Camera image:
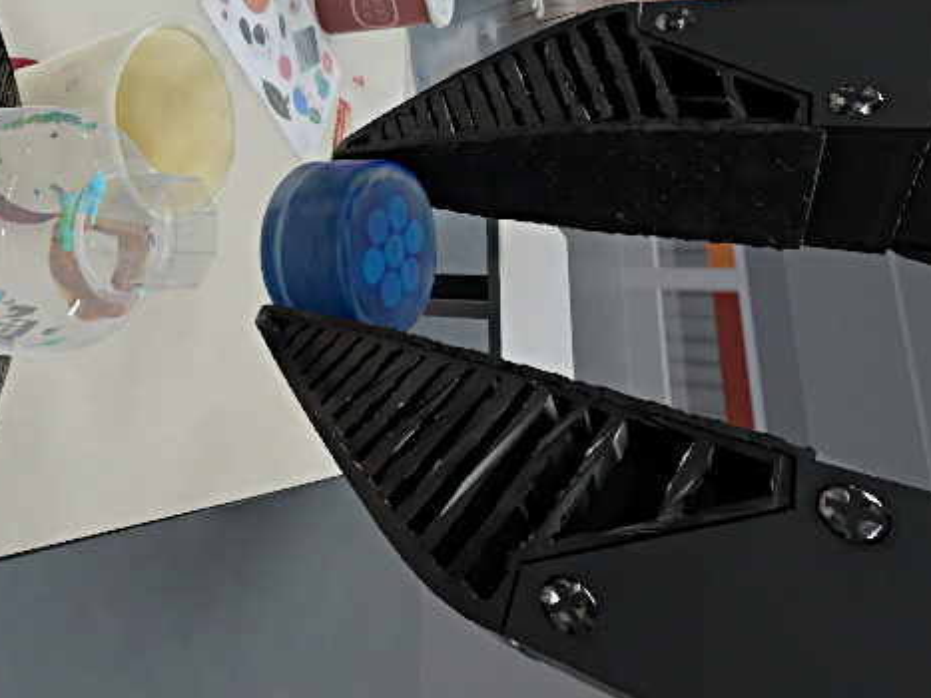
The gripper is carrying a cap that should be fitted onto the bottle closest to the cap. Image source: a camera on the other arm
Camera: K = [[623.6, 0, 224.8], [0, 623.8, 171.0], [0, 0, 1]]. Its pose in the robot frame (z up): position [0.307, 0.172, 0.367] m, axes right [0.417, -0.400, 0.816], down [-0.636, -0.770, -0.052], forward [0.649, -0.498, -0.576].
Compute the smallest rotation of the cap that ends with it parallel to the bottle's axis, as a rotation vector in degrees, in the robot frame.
[7, 10, 0]

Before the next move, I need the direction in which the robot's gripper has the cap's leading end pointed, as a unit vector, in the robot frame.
[0.18, -0.13, -0.98]

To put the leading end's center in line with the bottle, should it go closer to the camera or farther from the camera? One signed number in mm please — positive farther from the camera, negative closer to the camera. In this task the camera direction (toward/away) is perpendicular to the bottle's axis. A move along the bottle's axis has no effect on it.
-3

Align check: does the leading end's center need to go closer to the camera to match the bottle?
yes

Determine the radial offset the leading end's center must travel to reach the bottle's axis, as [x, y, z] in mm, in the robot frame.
[-0.6, 3.9, 0.0]

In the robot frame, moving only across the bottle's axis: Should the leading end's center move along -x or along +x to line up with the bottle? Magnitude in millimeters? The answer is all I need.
1 mm -x

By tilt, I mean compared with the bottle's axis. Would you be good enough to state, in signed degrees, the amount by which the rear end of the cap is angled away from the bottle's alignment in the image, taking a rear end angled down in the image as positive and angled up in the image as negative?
+2°

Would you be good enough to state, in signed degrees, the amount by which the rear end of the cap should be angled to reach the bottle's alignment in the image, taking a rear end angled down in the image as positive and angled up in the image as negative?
-2°

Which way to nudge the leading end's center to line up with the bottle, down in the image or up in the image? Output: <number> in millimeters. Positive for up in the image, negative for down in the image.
+2

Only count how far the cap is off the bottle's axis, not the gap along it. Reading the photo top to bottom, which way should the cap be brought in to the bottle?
Toward the top

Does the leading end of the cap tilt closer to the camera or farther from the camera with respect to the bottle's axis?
farther

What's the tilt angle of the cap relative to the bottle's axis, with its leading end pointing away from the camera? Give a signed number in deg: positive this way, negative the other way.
+12
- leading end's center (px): (316, 245)
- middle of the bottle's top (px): (184, 232)
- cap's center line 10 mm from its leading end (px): (362, 248)
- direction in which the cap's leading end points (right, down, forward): [-0.67, 0.04, 0.74]
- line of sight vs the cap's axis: 51°

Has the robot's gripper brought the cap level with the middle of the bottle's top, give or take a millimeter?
no
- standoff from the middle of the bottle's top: 29 mm
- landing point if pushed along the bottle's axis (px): (193, 243)
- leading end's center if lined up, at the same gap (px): (308, 232)
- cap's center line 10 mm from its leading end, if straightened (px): (368, 246)
